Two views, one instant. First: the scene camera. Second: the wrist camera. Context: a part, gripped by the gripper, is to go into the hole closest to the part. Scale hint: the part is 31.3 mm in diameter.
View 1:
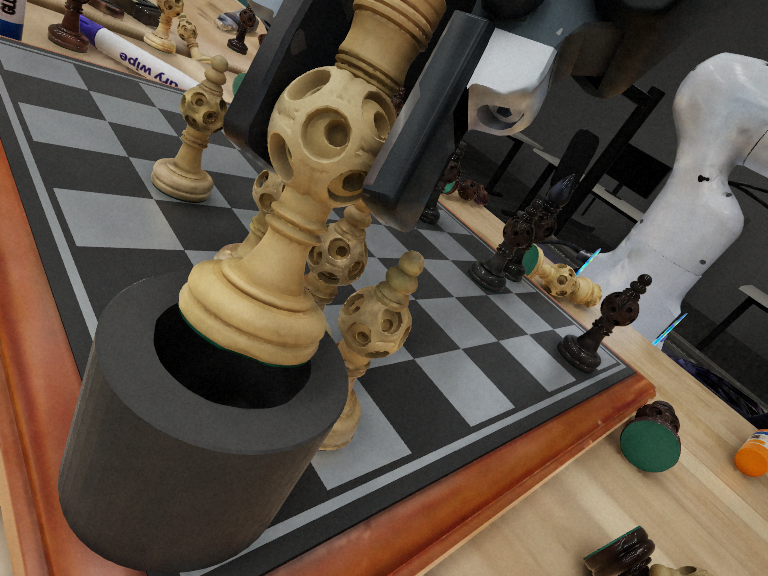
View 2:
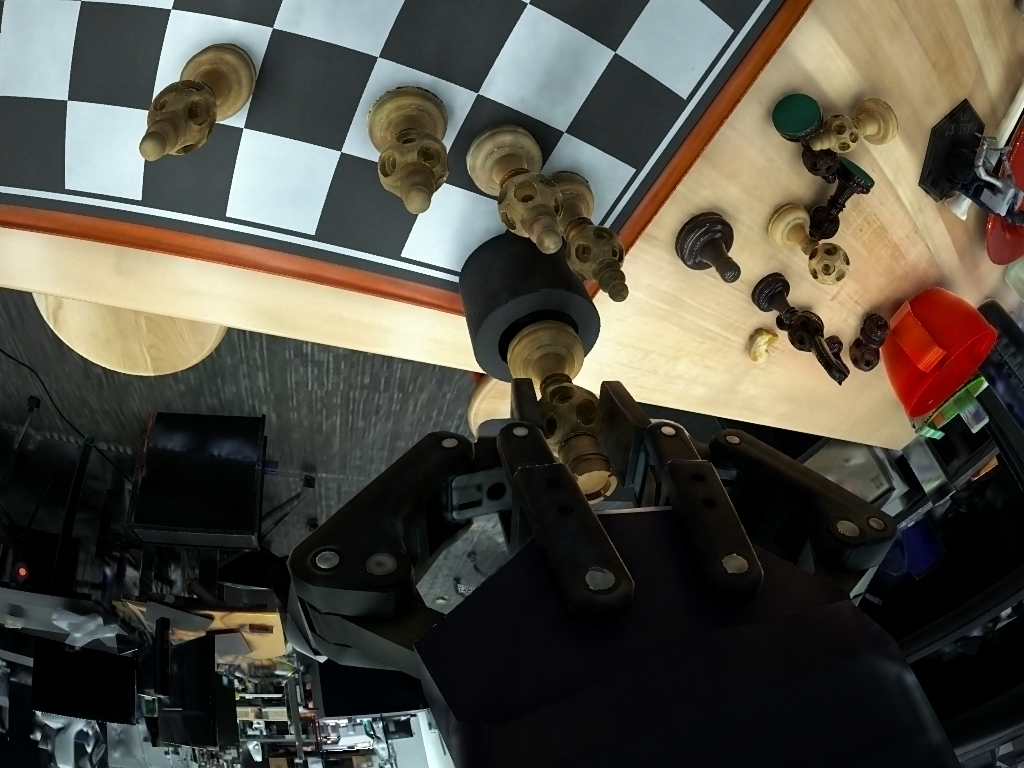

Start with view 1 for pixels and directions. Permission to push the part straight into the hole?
Not yet. Tilt the part's tail end 14° to the near side, pivoting on its leading end. Then push it straight in.
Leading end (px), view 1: [248, 327]
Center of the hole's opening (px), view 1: [238, 346]
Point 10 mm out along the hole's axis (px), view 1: [253, 313]
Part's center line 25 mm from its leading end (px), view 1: [296, 226]
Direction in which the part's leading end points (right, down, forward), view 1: [-0.46, 0.86, 0.22]
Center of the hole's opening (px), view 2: [539, 341]
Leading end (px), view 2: [543, 351]
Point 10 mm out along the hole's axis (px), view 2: [545, 358]
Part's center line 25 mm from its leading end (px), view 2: [557, 387]
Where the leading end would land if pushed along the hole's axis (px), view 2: [540, 341]
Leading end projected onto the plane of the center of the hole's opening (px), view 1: [239, 347]
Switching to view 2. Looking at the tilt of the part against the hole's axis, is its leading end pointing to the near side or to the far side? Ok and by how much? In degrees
14° to the far side
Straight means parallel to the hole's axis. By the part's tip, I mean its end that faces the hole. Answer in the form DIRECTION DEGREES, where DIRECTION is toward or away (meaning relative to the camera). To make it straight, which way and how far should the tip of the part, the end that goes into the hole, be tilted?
toward 14
